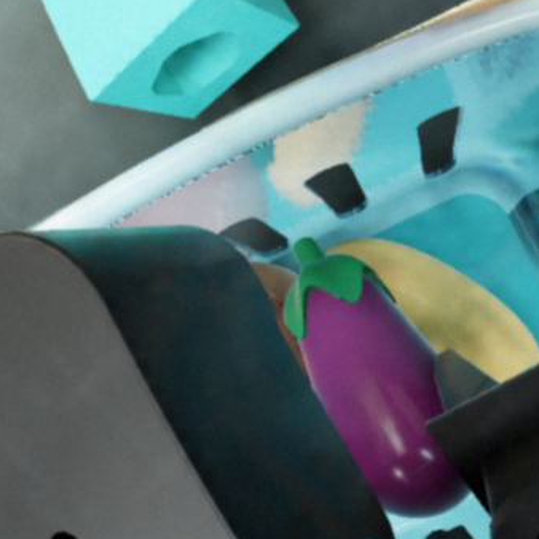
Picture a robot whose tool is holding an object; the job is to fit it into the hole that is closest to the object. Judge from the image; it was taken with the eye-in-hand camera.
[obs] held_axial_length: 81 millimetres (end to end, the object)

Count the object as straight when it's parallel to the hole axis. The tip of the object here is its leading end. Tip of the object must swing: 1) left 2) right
1
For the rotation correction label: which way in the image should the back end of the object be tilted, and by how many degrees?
Right, 3°
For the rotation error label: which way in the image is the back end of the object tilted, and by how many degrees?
Left, 3°
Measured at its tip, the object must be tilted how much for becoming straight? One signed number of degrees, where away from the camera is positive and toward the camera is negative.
-17°
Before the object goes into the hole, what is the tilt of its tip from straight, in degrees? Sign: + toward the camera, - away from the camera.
-17°
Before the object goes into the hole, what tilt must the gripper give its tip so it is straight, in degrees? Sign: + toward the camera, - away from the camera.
+17°
